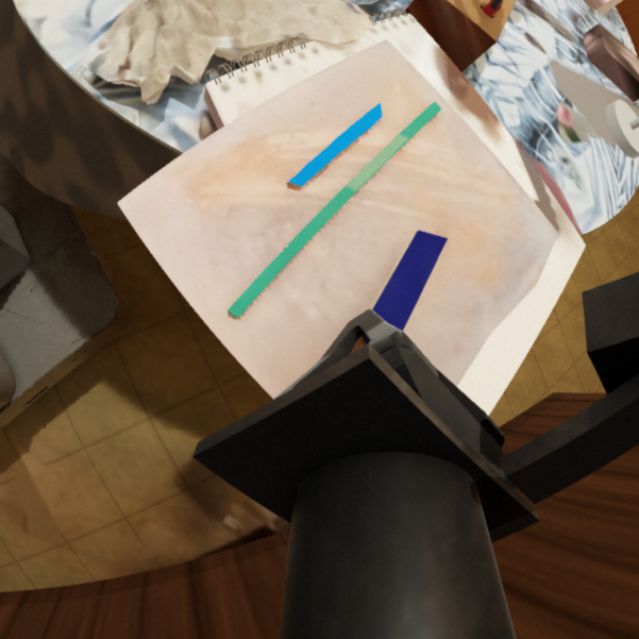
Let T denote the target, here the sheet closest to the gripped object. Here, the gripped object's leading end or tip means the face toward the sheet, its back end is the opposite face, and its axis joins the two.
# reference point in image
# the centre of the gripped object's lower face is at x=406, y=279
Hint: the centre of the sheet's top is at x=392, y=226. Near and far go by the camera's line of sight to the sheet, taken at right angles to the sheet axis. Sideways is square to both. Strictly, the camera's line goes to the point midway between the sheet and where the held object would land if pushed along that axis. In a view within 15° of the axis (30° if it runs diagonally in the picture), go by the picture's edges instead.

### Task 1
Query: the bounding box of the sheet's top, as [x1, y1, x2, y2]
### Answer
[105, 33, 561, 500]
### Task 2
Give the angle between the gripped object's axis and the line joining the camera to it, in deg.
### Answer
51
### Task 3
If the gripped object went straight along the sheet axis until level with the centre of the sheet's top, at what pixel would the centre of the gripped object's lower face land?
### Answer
x=380, y=288
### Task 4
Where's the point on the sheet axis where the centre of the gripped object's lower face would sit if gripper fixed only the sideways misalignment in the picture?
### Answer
x=418, y=211
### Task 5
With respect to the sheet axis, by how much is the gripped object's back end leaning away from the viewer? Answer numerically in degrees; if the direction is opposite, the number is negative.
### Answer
19
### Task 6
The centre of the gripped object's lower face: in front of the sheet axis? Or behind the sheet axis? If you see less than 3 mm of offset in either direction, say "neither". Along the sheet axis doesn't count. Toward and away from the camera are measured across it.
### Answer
In front
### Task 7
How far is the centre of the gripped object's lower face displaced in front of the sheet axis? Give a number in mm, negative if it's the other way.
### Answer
28.4
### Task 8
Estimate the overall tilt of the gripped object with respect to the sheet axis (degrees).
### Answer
19
